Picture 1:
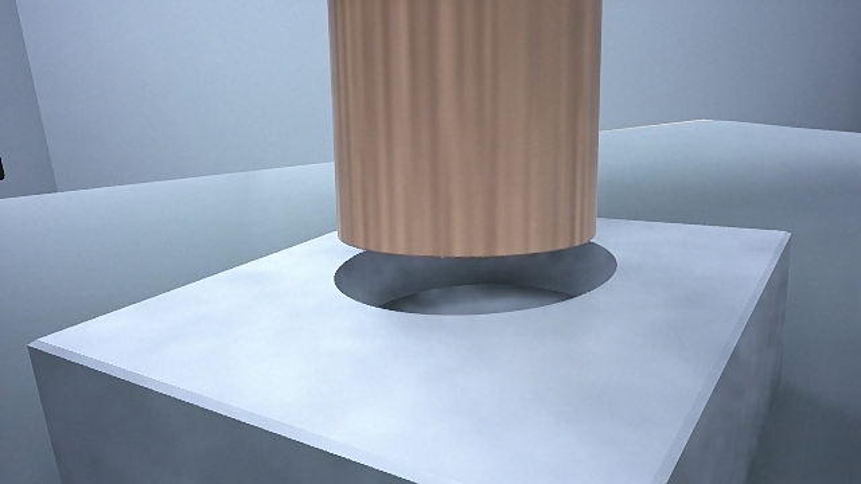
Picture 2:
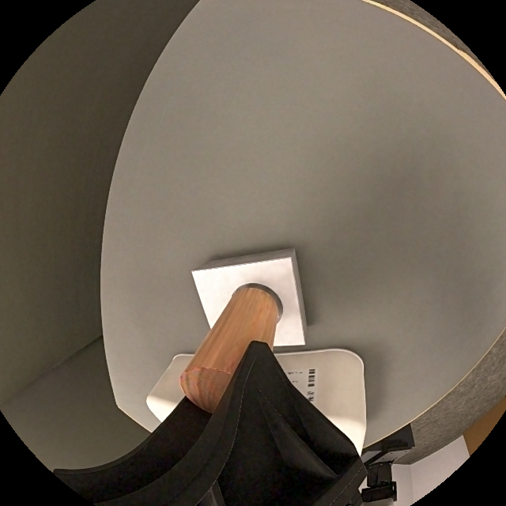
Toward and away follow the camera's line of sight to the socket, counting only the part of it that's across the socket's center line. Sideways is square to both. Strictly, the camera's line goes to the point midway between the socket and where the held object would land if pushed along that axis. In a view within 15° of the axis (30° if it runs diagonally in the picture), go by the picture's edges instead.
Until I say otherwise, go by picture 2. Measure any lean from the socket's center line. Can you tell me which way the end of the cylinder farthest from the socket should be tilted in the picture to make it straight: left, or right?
Left
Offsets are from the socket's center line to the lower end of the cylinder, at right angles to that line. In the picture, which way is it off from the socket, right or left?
left
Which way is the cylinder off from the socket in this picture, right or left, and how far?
Left, 1.1 mm
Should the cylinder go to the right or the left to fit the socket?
It should go to the right.
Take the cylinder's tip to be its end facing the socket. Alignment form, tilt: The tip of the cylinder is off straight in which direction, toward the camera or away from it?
The tip is off straight by 4° away from the camera.
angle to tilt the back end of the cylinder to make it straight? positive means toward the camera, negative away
-4°
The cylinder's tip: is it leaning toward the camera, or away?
away
